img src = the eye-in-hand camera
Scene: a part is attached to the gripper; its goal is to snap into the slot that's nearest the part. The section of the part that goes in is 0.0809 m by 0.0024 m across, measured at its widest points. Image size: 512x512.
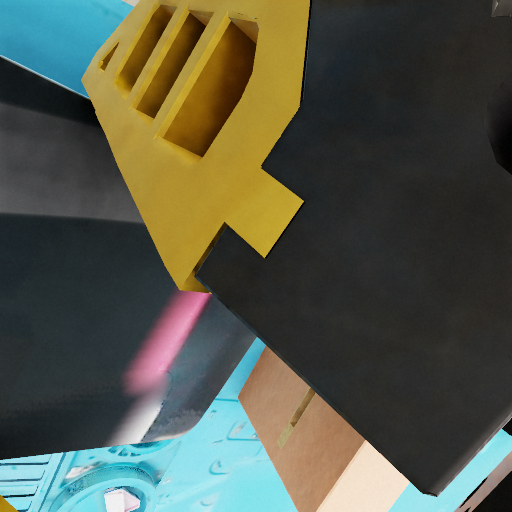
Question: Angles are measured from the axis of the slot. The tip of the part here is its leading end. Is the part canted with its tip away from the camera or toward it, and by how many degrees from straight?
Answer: Tip away from the camera, 13.9°
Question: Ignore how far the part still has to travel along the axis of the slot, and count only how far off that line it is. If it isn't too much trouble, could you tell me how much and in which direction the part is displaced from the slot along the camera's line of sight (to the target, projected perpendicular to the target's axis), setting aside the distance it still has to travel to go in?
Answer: 4.4 mm away from the camera
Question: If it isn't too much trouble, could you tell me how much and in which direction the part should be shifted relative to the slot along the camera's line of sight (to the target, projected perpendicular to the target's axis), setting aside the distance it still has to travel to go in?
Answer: 4.4 mm toward the camera
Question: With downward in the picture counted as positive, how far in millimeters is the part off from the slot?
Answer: +5.5 mm
